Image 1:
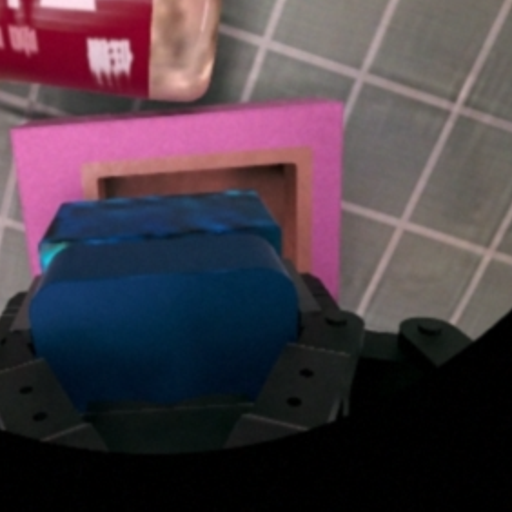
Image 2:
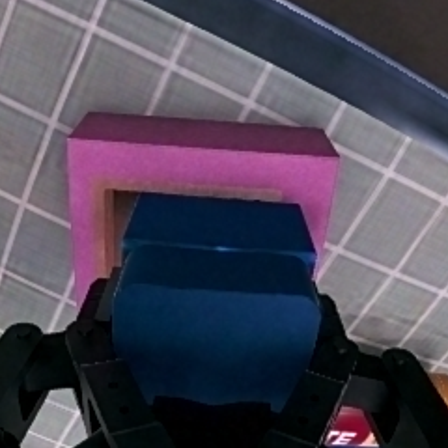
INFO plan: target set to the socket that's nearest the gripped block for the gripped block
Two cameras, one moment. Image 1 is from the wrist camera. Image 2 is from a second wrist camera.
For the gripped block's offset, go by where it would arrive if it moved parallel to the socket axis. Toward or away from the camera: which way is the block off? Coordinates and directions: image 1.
Away from the camera

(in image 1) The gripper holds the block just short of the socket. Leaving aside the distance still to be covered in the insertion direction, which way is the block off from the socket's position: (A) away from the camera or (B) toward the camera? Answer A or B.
A

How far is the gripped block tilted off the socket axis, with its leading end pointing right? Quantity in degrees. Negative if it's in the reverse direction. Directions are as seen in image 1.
-1

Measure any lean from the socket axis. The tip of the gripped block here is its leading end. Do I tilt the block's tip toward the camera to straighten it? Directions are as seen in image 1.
No.

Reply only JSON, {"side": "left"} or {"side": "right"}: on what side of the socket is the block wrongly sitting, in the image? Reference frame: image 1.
{"side": "left"}

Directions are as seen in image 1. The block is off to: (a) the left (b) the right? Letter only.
a
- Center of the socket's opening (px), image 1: (200, 264)
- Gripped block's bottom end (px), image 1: (163, 285)
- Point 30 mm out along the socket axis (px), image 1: (207, 297)
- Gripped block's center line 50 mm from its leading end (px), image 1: (167, 365)
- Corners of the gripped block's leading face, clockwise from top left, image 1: (59, 202), (255, 188), (257, 359), (82, 370)
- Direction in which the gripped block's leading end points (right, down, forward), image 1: [0.01, -0.35, 0.94]
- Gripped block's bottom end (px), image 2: (213, 266)
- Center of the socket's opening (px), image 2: (181, 263)
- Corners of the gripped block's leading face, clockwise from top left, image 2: (139, 190), (301, 203), (278, 329), (136, 319)
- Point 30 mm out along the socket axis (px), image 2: (177, 308)
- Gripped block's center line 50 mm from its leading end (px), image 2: (211, 346)
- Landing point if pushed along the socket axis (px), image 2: (213, 257)
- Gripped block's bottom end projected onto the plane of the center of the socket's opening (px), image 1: (163, 278)
